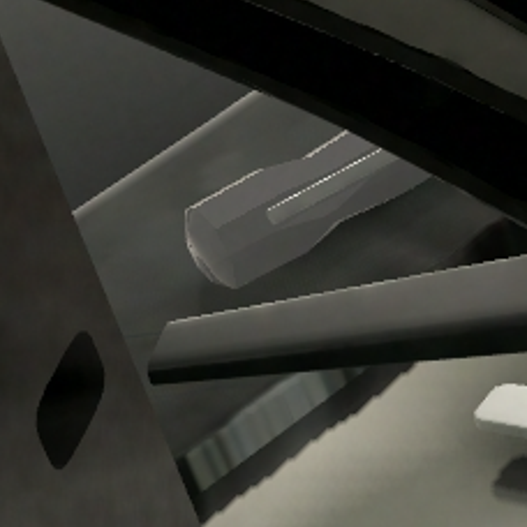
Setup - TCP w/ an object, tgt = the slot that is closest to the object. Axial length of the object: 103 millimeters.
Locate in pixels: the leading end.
[161, 353]
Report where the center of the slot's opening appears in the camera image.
[71, 399]
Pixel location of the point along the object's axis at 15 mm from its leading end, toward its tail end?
[350, 326]
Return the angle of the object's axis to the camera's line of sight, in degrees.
67
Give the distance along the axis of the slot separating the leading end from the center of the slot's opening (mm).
6.4
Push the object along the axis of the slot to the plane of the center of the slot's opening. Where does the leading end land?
[86, 363]
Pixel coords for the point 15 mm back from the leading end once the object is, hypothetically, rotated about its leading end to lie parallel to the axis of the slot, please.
[349, 327]
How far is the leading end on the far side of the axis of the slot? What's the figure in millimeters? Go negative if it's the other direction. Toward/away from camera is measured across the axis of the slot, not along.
3.4
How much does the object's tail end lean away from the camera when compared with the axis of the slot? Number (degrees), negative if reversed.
1
